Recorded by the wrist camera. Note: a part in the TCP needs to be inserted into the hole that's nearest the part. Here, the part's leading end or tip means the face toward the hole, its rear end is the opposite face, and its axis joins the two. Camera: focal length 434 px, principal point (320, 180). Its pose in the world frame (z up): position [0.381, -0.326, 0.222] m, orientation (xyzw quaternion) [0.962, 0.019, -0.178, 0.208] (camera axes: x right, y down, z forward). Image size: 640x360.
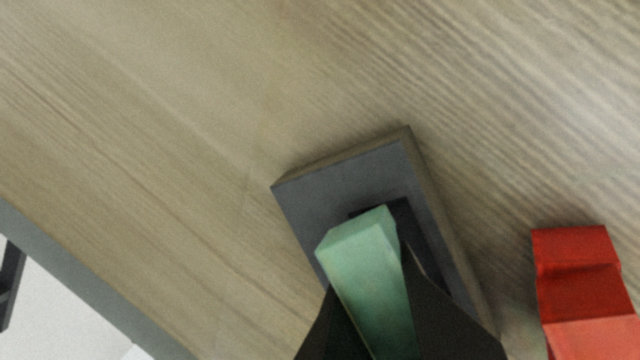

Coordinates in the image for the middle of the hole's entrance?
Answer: (401, 260)

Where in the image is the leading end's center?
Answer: (387, 274)

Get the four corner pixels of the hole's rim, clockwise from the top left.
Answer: (347, 213), (406, 195), (456, 306), (398, 316)

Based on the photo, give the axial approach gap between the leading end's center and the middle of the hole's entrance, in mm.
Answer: 12.8

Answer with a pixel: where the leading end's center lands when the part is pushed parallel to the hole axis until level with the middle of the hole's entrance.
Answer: (393, 258)

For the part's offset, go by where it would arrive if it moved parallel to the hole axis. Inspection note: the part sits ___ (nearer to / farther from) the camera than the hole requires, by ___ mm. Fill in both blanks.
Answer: Farther from, 1.1 mm

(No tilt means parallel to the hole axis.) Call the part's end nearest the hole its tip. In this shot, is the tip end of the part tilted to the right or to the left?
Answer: It's tilted to the left.

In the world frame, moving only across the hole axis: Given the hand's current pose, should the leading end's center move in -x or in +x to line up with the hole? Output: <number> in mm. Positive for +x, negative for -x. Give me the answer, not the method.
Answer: 4.0

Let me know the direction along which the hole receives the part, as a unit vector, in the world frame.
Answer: [0.00, 0.00, -1.00]

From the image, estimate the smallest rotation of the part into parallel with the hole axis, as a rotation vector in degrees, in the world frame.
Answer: [12, -6, 0]

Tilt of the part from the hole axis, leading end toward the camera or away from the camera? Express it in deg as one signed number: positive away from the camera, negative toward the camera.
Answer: 13.3

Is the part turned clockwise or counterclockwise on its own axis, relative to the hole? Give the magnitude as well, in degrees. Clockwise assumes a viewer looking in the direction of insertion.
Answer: 5.8° counterclockwise

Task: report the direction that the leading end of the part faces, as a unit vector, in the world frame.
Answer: [-0.10, -0.21, -0.97]
